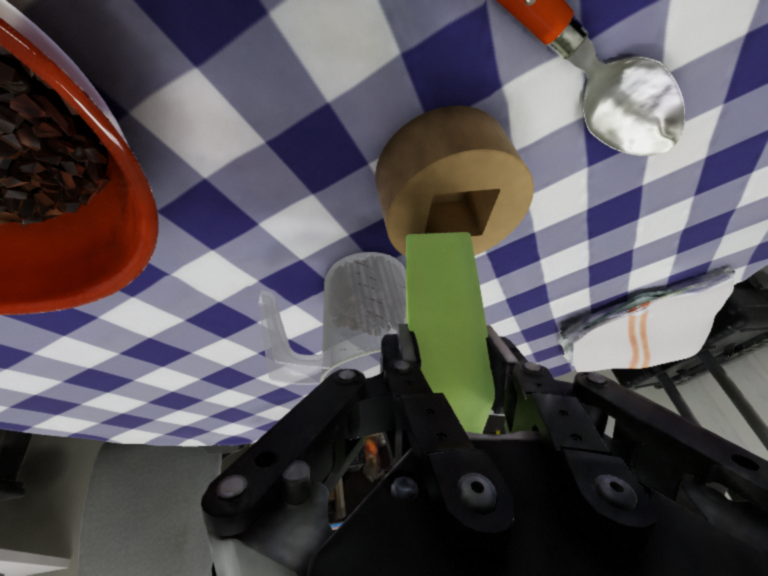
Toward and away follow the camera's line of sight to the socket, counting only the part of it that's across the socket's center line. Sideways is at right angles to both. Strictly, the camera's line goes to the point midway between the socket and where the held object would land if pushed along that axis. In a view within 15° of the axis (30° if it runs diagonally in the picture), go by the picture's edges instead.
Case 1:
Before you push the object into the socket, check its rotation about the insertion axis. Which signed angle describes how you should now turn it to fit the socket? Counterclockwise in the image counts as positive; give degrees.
-6°

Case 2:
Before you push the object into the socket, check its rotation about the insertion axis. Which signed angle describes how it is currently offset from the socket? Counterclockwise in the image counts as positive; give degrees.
+6°

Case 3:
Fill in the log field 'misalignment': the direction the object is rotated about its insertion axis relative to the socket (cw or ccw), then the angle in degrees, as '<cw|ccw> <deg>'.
ccw 6

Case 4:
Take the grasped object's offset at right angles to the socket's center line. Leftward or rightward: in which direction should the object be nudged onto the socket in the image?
Rightward

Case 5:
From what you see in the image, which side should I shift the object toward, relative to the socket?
The right

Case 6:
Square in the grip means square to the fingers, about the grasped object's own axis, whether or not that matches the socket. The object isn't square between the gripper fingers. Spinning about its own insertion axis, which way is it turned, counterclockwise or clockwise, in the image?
counterclockwise

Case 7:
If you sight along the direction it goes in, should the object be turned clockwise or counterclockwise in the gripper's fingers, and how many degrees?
Clockwise, 5 degrees

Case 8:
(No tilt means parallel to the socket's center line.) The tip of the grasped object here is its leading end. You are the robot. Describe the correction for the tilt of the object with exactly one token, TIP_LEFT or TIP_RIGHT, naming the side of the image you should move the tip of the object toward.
TIP_LEFT

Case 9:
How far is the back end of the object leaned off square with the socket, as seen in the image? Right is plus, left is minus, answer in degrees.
-10°
